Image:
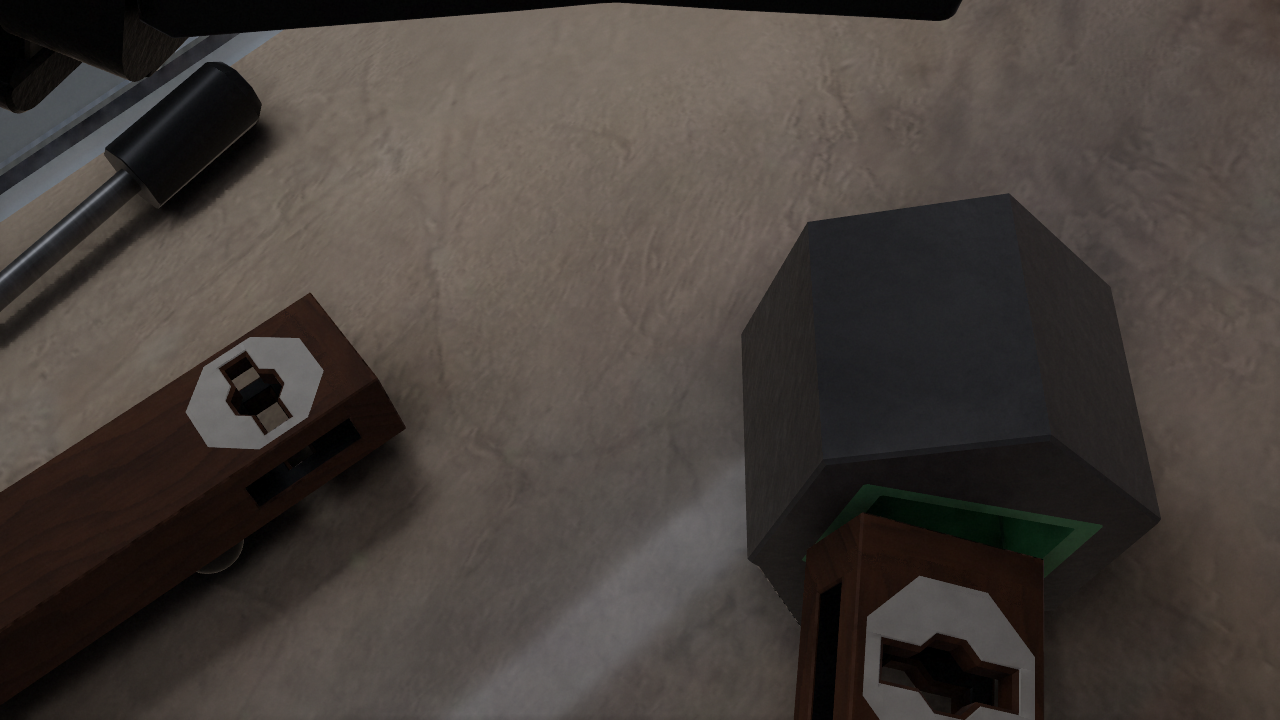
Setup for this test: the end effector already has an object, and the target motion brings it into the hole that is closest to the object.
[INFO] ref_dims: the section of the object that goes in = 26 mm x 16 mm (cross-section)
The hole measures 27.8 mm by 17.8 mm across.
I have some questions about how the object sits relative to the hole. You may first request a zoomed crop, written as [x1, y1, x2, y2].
[660, 230, 1120, 690]
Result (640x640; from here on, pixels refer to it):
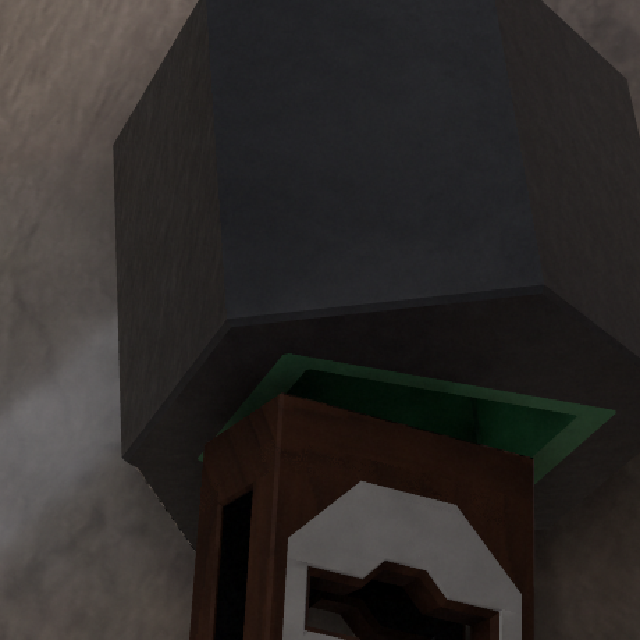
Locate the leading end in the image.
(366, 449)
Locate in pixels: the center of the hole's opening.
(402, 436)
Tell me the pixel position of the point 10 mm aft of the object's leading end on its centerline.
(362, 553)
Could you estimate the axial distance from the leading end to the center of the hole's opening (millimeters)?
4
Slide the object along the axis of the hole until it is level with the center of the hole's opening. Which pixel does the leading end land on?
(362, 411)
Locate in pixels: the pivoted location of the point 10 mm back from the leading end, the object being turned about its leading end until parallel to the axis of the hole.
(376, 548)
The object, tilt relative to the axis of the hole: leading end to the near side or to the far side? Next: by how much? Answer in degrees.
7° to the near side
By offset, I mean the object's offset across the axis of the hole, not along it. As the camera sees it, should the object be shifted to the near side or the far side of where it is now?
the far side
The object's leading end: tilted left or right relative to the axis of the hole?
right
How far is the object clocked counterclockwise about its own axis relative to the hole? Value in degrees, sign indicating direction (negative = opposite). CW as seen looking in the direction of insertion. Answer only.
-4
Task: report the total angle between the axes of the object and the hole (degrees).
10
